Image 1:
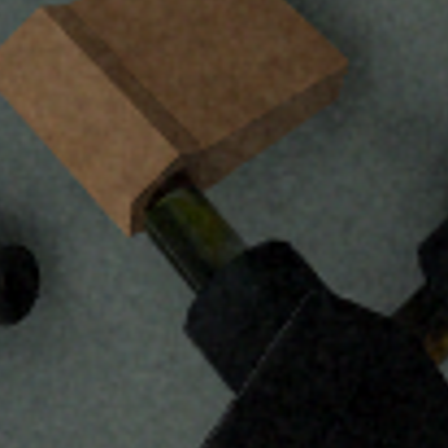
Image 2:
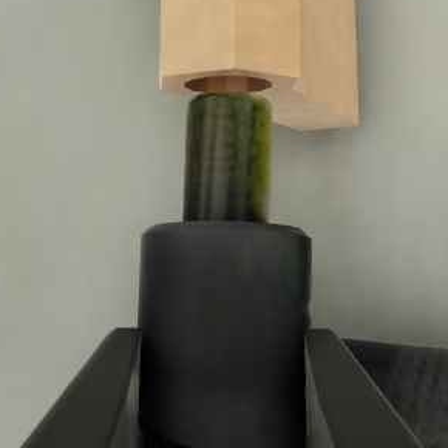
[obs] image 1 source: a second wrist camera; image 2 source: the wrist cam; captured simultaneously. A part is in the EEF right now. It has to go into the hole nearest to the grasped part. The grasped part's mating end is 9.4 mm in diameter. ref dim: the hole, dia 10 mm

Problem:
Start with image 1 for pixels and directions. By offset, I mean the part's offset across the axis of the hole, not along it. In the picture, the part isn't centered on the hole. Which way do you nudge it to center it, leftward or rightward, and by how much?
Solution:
Rightward, 2 mm
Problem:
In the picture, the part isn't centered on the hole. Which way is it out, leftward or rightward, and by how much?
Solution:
Leftward, 2 mm
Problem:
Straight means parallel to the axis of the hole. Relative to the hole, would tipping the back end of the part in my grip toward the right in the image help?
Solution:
Yes
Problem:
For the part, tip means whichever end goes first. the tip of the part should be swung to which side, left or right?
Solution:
left
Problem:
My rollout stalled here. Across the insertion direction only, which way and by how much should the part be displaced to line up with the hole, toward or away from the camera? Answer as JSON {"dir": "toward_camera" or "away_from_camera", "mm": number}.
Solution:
{"dir": "away_from_camera", "mm": 3}
